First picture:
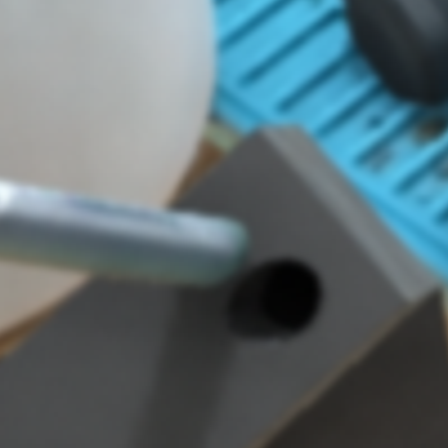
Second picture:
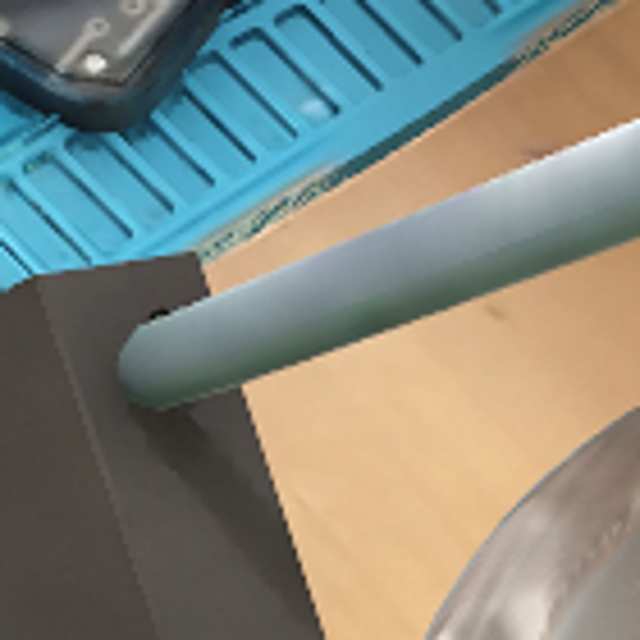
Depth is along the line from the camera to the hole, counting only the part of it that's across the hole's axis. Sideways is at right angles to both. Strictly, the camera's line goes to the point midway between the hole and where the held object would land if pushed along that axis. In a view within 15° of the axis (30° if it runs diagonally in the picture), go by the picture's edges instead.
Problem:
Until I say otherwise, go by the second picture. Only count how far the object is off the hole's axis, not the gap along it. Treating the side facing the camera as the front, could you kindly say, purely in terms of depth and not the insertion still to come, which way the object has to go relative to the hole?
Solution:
Toward the back
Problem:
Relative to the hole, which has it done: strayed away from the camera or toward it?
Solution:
toward
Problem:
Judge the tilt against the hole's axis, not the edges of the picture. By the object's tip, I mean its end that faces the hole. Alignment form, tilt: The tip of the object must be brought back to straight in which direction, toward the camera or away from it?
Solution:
The tip must be brought back 10° toward the camera.
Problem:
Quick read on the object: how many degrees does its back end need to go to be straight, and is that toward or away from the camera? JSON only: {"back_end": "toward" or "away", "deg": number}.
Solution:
{"back_end": "away", "deg": 10}
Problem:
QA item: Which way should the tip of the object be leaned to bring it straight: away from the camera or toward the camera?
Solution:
The tip should be leaned 10° toward the camera.
